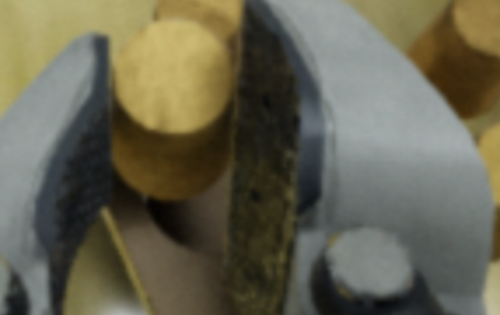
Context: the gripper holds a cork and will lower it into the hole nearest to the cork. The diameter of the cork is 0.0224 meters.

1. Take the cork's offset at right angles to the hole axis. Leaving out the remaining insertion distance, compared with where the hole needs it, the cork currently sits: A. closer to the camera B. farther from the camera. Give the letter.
B
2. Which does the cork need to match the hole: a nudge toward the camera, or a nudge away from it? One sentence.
It needs a nudge toward the camera.
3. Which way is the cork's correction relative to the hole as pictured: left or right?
Right
